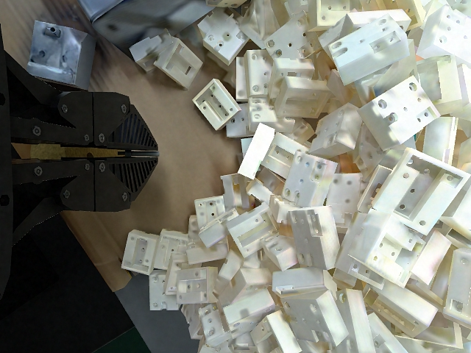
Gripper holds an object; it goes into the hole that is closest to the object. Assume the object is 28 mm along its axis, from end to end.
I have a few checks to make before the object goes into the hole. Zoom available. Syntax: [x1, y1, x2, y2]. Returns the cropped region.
[60, 80, 170, 190]
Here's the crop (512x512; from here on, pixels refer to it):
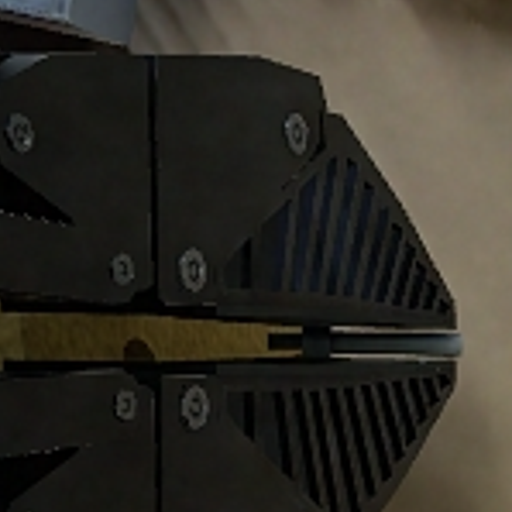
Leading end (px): (268, 340)
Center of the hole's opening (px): (141, 365)
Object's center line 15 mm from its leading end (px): (373, 343)
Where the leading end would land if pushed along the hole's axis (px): (127, 363)
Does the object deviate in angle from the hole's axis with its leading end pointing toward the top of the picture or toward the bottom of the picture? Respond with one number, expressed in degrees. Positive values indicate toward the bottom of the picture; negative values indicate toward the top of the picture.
-12
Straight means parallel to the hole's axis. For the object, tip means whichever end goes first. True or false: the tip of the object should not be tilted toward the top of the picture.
True
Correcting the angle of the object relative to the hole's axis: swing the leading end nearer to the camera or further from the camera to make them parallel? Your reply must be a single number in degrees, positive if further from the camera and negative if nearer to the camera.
19
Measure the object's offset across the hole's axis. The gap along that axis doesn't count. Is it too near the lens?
Yes
